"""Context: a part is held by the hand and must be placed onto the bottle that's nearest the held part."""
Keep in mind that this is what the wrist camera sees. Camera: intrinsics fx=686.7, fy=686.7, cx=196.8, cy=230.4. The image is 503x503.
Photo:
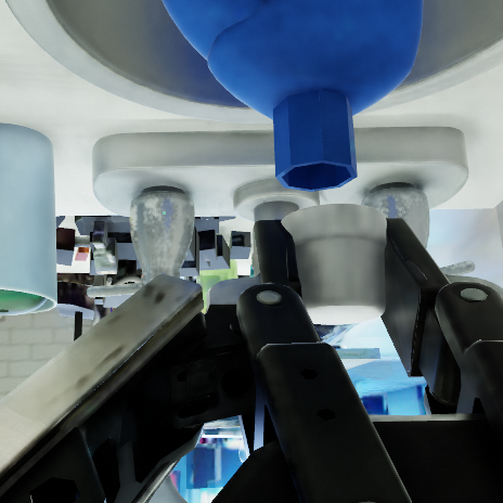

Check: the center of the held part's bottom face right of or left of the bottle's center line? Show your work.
Leading end at [331, 222], bottle at [316, 177]
Gap along the axis ≈ 12.1 mm
Pushed straight on, it lands at [328, 176]
Its miss has a component of 12.3 px right
Scale that way ≈ 4.1 px/mm
Offset = 12.3 / 4.1 = 3.0 mm
Answer: Right
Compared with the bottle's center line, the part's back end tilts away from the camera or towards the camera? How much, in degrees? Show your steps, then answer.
If it were straight, the part would be seen about 71° from end-on
It's seen about 70° from end-on
Its back end leans 71 - 70 = 1° towards the camera, so its leading end points away from the camera
Answer: 1 degree towards
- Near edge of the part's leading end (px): [331, 203]
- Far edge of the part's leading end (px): [332, 239]
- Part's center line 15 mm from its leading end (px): [335, 282]
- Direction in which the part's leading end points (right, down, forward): [0.00, -0.94, 0.34]
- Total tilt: 2 degrees
